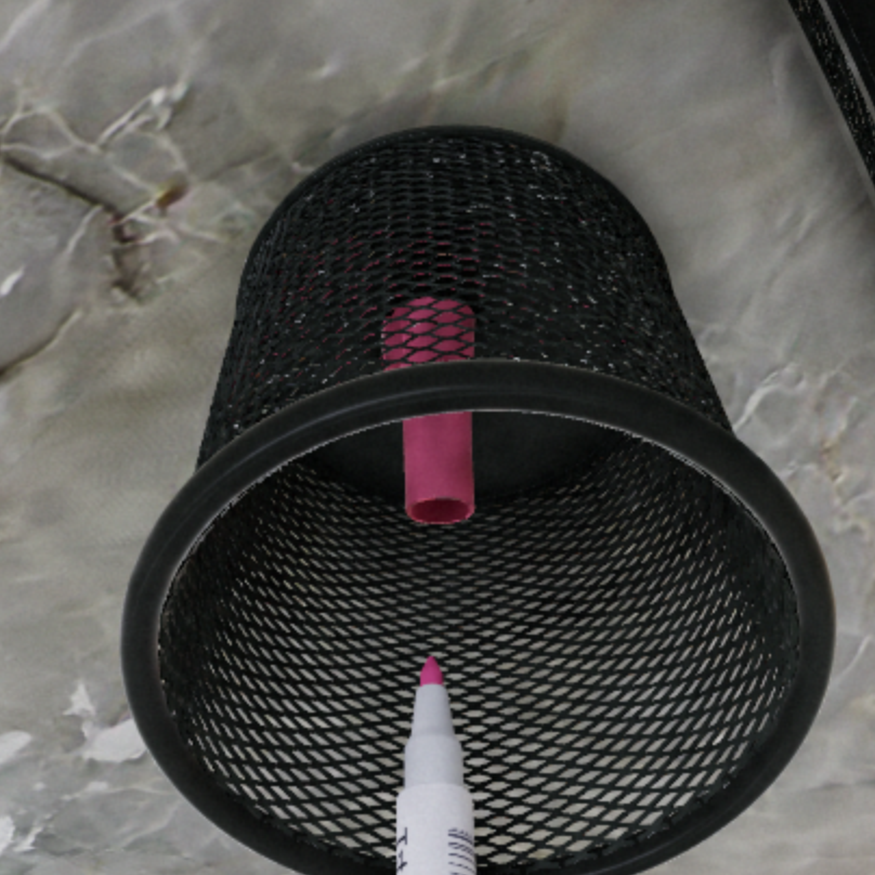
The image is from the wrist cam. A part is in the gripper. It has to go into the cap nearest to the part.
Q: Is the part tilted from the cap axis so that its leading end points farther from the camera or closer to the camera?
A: farther
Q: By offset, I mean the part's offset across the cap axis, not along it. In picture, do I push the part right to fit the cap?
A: Yes
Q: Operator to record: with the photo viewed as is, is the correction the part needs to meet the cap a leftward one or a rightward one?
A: Rightward
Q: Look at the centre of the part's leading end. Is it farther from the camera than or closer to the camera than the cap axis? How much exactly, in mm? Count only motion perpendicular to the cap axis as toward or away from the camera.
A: 2.1 mm farther
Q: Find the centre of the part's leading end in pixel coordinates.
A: (430, 657)
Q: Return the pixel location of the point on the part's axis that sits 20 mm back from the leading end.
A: (433, 773)
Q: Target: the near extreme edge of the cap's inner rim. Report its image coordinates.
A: (440, 498)
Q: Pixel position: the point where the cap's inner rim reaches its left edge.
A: (410, 511)
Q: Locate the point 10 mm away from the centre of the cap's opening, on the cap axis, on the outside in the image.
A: (442, 570)
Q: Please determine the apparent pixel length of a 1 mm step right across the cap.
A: 6.4
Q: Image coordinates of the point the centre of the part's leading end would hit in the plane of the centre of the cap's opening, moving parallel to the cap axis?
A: (426, 516)
